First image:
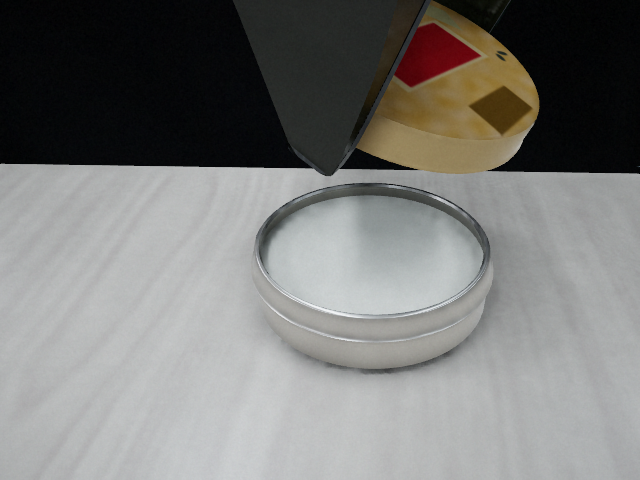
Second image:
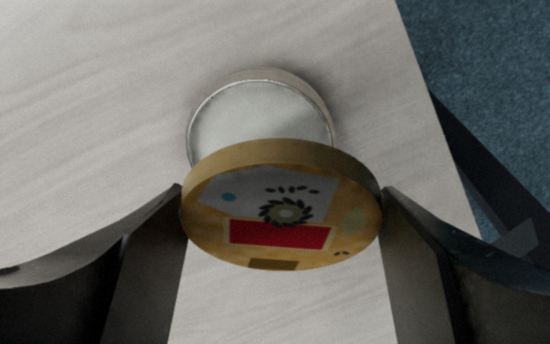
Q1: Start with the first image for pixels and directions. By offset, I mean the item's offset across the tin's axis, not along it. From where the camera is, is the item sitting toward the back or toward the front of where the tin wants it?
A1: back

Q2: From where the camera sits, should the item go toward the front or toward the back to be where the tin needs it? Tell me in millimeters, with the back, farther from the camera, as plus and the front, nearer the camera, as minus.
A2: -9.1 mm

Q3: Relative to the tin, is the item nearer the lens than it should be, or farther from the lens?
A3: Farther

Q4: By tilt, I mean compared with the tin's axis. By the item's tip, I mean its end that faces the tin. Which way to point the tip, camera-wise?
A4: Toward the camera.

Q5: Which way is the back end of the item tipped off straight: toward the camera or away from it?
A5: The back end is tipped toward the camera.

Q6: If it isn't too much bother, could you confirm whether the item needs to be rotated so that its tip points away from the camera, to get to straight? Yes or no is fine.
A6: No

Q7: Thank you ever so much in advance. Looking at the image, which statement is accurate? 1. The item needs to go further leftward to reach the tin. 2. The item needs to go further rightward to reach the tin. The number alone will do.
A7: 1

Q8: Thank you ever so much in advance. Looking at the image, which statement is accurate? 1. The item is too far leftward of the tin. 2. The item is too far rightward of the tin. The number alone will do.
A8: 2

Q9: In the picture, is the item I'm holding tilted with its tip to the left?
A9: Yes

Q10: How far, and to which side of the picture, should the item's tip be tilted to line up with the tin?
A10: 20° to the right

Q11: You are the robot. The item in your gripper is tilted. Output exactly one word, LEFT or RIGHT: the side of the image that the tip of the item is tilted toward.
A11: LEFT
